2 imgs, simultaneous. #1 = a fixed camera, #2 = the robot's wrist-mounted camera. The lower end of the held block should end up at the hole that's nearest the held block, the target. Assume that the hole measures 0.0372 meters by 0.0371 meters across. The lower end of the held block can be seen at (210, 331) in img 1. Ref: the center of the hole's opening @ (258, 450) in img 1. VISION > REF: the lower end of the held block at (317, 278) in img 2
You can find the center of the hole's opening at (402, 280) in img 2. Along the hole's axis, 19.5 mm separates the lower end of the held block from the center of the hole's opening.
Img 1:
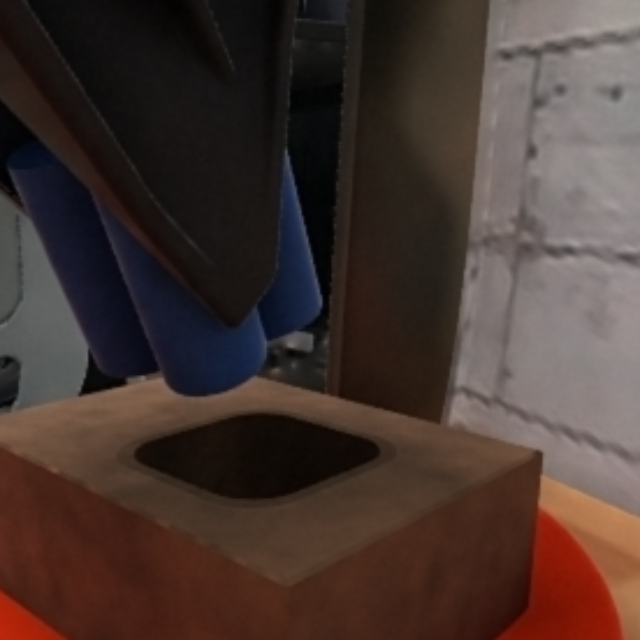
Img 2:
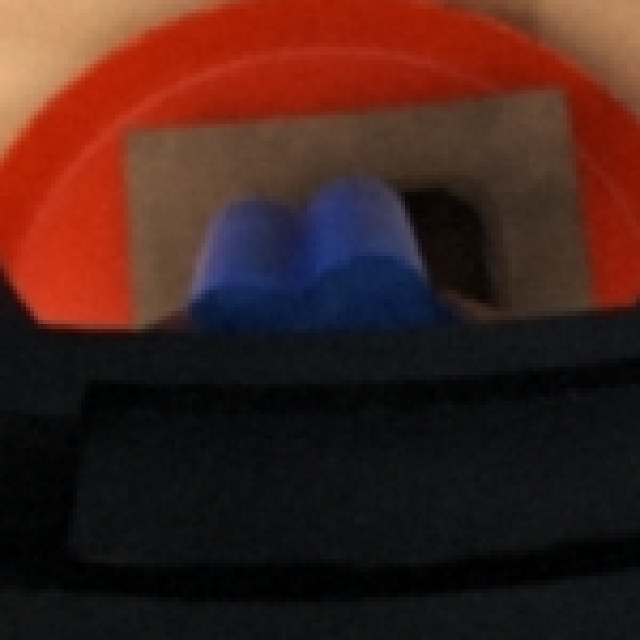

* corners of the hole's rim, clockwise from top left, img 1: (112, 451), (262, 408), (401, 448), (251, 510)
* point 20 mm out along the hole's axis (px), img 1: (255, 342)
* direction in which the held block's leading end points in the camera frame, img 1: [0.20, 0.78, 0.60]
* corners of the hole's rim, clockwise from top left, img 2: (301, 199), (483, 180), (504, 358), (317, 377)
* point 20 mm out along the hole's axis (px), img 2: (400, 282)
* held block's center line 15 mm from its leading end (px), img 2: (318, 312)
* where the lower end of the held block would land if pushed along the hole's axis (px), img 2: (327, 277)
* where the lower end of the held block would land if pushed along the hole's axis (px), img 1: (214, 429)

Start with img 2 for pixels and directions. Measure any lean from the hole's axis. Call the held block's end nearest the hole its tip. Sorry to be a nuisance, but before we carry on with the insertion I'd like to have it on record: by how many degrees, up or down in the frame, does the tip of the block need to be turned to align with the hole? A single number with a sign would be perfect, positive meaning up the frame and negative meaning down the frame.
-22°

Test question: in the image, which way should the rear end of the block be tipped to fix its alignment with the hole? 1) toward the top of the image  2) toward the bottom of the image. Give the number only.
1

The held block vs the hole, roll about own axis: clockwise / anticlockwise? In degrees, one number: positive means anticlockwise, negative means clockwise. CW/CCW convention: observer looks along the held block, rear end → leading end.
7

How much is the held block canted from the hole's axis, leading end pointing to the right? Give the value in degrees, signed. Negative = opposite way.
-6

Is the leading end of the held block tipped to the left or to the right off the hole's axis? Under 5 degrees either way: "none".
left

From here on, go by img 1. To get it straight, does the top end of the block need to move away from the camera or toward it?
Away

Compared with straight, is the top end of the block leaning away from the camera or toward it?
Toward
